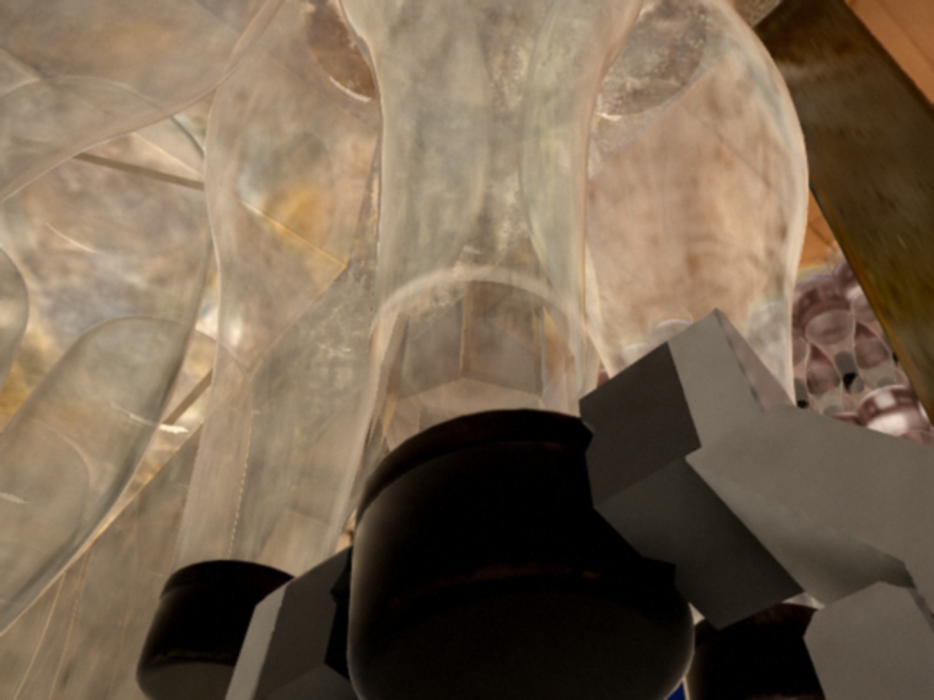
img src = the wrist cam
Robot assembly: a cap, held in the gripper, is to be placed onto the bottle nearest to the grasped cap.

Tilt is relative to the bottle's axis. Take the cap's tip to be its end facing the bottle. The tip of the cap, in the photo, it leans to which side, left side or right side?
left

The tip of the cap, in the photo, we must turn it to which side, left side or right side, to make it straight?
right

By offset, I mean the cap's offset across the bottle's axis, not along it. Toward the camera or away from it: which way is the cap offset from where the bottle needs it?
Toward

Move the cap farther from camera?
Yes

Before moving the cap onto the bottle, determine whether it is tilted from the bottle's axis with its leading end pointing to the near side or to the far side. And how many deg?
Far side, 5°

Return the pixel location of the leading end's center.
[504, 515]

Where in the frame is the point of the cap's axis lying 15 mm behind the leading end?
[520, 651]

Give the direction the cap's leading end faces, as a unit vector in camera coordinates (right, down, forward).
[-0.06, -0.62, 0.78]

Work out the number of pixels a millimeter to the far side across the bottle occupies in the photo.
5.6

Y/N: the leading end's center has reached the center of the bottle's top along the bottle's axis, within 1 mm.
No

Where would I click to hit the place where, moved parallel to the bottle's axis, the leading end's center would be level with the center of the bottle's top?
[505, 426]

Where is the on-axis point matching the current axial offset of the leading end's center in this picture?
[469, 533]

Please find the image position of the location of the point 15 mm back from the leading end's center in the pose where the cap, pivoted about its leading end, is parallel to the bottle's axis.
[504, 658]

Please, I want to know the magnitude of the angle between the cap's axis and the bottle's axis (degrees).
7°
